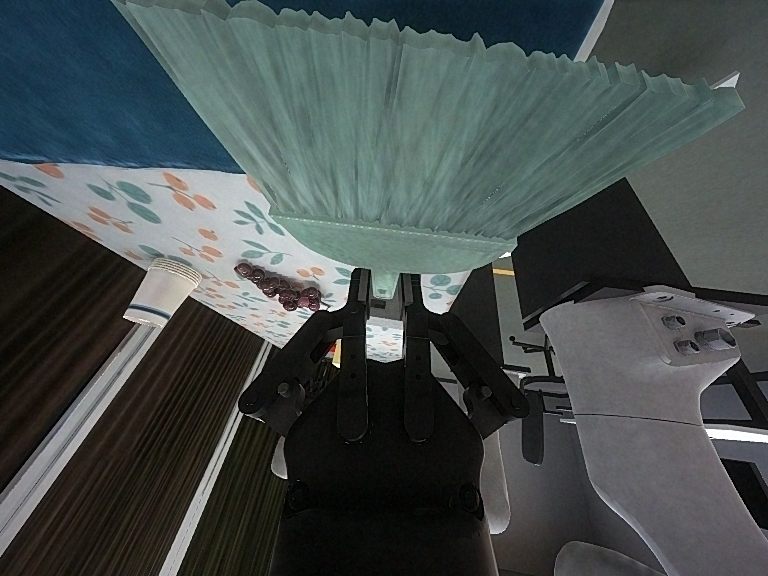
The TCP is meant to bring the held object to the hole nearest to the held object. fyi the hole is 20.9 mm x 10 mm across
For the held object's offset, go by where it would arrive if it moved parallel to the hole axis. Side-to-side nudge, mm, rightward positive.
-6.2 mm
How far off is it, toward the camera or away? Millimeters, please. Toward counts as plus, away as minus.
+2.4 mm
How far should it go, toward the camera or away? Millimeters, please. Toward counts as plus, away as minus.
-2.4 mm
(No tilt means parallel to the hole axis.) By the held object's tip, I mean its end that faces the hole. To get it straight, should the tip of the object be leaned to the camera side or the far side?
Lean it 11° to the camera side.
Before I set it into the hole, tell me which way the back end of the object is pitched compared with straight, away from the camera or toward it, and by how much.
Toward the camera by 11°
